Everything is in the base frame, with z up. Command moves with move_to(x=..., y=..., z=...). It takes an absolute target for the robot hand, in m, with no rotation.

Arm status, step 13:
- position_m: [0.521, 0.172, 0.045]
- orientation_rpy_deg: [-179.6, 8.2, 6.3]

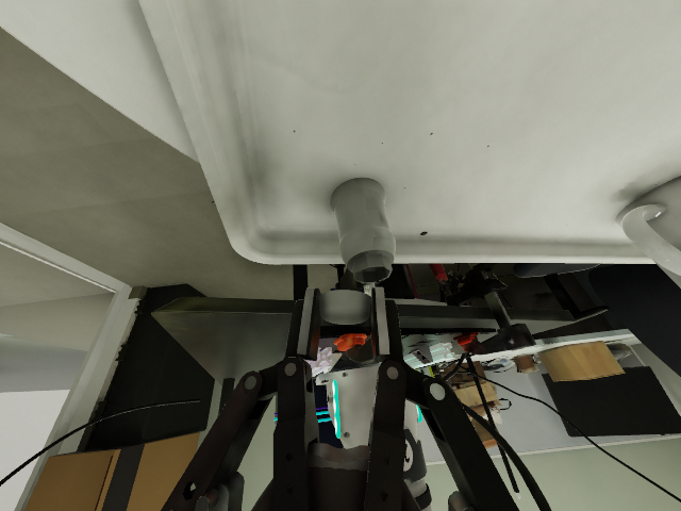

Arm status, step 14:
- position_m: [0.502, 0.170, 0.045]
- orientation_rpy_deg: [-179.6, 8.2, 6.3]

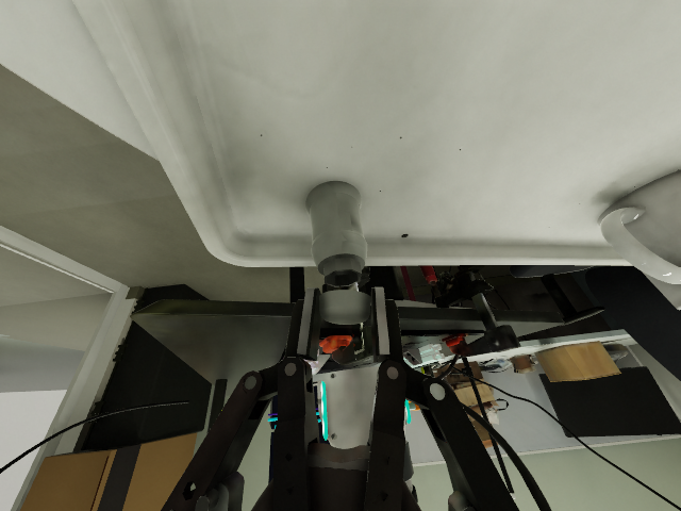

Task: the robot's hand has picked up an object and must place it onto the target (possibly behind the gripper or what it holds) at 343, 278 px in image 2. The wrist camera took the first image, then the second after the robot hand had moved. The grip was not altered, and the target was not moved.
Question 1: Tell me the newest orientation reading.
[-179.6, 8.2, 6.3]
